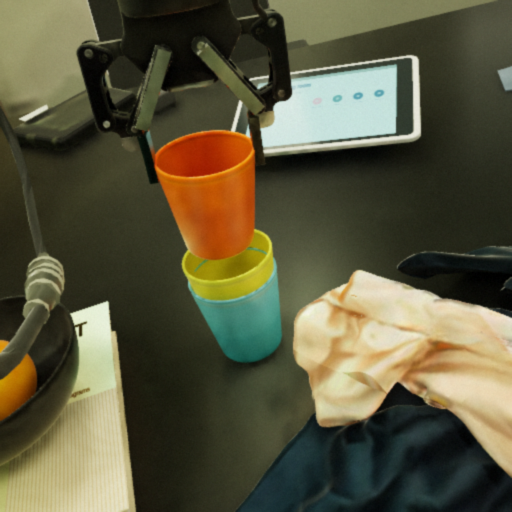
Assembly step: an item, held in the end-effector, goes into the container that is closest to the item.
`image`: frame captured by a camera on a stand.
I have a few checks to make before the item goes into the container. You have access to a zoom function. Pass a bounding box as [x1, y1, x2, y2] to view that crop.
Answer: [80, 130, 290, 340]
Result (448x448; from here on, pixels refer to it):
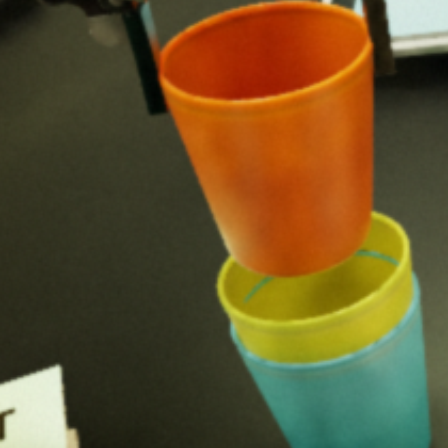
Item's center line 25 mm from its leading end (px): (290, 187)
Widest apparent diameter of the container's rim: 186 px
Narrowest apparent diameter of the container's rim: 101 px
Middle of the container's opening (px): (312, 262)
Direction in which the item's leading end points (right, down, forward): [0.12, 0.80, 0.59]
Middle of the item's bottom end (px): (300, 240)
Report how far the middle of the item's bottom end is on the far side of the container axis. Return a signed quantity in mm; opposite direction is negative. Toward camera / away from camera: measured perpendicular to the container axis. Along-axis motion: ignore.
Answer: 3
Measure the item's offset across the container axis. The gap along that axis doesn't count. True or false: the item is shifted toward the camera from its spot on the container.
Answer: False
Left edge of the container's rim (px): (222, 289)
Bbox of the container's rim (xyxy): [223, 210, 403, 321]
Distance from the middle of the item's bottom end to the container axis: 4 mm
